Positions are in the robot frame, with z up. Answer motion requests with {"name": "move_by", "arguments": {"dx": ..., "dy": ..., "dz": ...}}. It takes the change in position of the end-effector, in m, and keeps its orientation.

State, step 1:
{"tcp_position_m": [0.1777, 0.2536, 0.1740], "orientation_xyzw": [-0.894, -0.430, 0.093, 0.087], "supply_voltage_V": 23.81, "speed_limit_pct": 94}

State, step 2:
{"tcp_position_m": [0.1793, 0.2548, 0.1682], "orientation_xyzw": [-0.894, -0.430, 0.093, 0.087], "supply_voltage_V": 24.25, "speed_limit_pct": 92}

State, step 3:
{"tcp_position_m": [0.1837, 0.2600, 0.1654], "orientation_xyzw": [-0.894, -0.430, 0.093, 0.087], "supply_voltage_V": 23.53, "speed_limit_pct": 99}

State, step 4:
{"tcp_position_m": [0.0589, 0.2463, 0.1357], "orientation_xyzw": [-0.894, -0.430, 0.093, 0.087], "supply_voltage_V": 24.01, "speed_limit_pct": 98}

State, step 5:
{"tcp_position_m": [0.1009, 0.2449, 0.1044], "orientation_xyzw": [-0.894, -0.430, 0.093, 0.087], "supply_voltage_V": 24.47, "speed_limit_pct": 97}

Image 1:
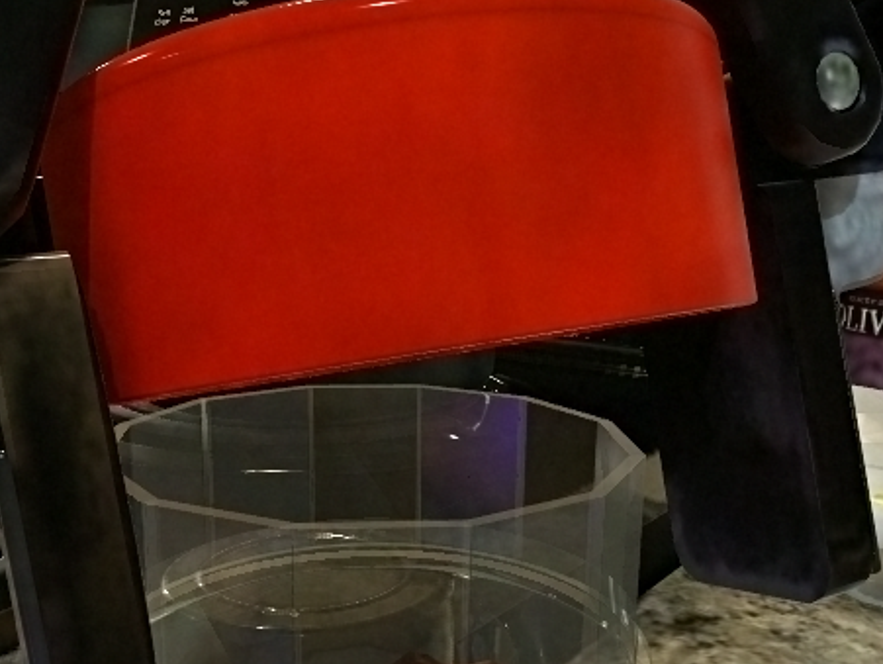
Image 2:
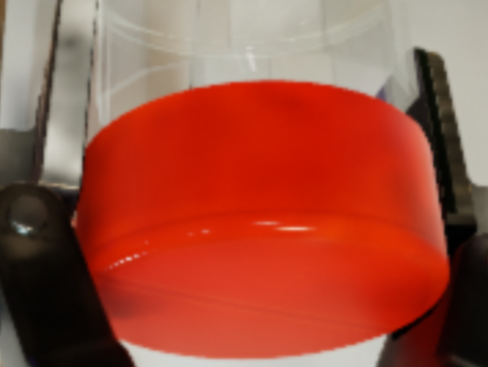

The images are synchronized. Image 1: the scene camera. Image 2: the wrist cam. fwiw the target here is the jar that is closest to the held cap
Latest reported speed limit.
97%
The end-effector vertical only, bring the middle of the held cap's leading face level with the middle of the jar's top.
{"name": "move_by", "arguments": {"dx": 0.0000, "dy": 0.0000, "dz": -0.0090}}
